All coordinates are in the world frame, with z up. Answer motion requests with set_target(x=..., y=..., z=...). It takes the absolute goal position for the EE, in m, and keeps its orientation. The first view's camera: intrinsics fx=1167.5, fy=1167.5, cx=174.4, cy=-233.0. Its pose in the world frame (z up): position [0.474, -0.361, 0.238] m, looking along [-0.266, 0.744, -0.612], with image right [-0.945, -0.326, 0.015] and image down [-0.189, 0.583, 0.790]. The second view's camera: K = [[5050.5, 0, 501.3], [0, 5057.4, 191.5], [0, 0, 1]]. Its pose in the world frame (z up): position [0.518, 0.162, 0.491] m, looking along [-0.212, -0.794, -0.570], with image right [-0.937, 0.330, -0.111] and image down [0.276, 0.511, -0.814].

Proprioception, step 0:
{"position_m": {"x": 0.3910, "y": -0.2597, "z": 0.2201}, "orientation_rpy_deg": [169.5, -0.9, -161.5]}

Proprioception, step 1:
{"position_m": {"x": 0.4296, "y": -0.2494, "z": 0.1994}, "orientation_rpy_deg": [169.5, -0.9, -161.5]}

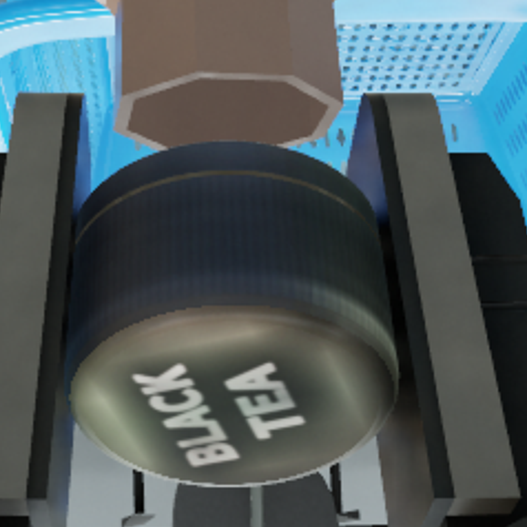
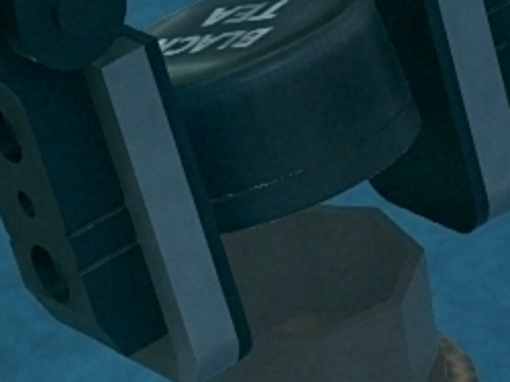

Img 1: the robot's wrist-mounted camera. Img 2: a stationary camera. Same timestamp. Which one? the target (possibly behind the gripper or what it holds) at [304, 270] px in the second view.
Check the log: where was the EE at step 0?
{"x": 0.3910, "y": -0.2597, "z": 0.2201}

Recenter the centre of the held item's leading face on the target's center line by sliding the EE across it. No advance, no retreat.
set_target(x=0.4290, y=-0.2494, z=0.1994)

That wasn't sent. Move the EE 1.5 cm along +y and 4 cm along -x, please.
set_target(x=0.3896, y=-0.2344, z=0.1994)
